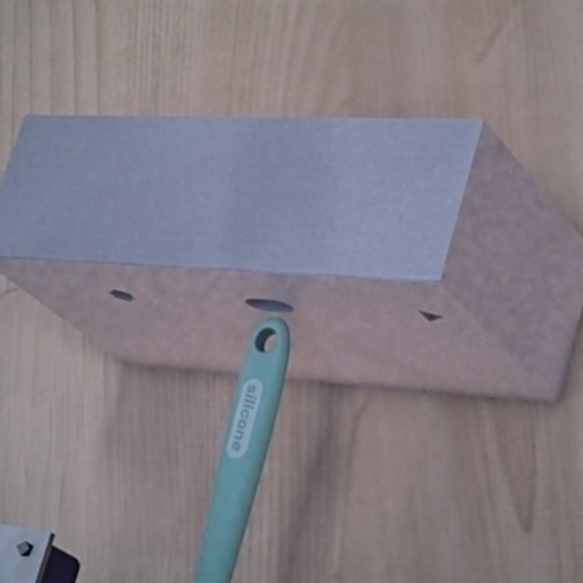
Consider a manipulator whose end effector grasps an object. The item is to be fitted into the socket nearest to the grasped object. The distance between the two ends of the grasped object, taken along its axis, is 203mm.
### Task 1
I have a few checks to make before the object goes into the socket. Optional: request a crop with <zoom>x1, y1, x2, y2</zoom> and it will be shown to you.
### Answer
<zoom>140, 280, 380, 520</zoom>
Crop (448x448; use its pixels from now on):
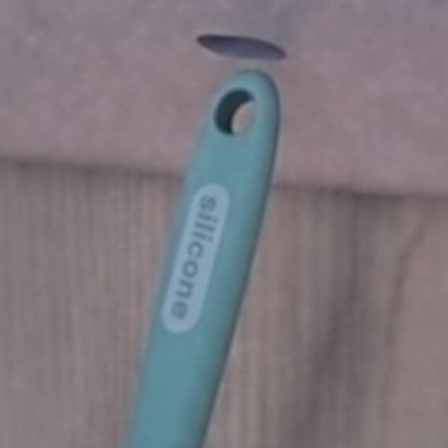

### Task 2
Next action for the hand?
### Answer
Tilt the object's rear end 3° left and 5° to the near side, pivoting on its leading end. Move the object 3.2 mm left and 1.1 mm to the near side. Then guide it straight in.
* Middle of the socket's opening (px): (241, 47)
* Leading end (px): (255, 69)
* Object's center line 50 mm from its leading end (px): (181, 373)
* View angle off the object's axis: 76°
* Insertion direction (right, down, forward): [0.27, -0.91, 0.33]
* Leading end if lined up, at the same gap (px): (237, 62)
